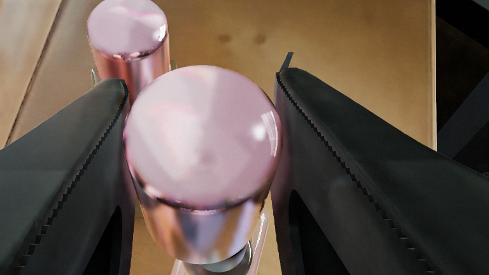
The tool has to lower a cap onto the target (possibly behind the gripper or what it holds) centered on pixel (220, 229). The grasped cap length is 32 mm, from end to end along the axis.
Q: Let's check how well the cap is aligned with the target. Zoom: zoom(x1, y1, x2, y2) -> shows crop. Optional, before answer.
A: zoom(60, 5, 330, 275)
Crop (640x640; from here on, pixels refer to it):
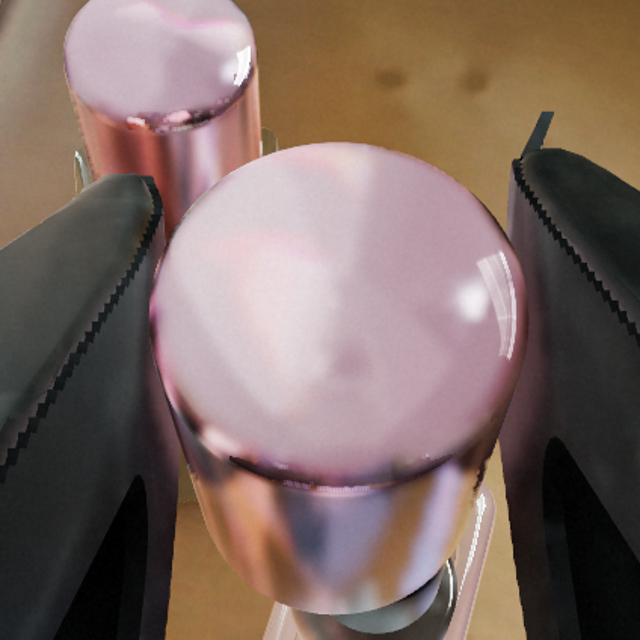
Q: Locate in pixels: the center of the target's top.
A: (381, 533)
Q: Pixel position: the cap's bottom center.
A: (338, 478)
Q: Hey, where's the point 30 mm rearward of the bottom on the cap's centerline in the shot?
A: (341, 299)
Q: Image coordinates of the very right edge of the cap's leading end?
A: (474, 491)
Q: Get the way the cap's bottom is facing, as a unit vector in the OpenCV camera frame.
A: [-0.07, 0.41, 0.91]
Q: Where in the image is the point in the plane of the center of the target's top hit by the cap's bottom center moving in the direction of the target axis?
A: (333, 556)
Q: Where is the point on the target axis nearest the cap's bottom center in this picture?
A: (393, 452)
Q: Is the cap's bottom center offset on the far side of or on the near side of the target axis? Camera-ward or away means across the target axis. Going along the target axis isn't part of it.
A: near side
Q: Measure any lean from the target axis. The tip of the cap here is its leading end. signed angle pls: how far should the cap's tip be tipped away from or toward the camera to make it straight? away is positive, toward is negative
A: -4°
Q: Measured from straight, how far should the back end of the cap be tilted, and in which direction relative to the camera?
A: 4°, away from the camera
